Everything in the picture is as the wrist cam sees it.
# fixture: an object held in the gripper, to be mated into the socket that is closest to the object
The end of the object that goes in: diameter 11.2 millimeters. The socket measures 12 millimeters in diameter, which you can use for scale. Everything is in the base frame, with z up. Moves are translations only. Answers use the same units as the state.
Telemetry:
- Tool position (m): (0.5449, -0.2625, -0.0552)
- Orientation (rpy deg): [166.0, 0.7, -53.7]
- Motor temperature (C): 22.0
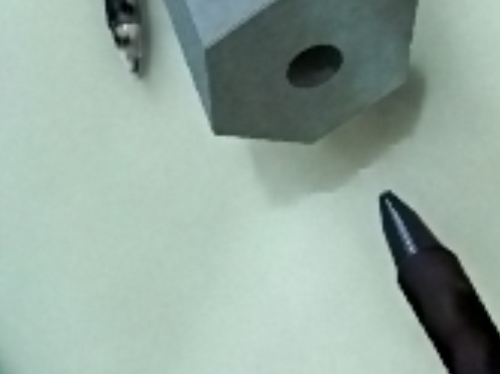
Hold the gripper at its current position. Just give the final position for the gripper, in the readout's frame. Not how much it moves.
(0.5449, -0.2625, -0.0552)
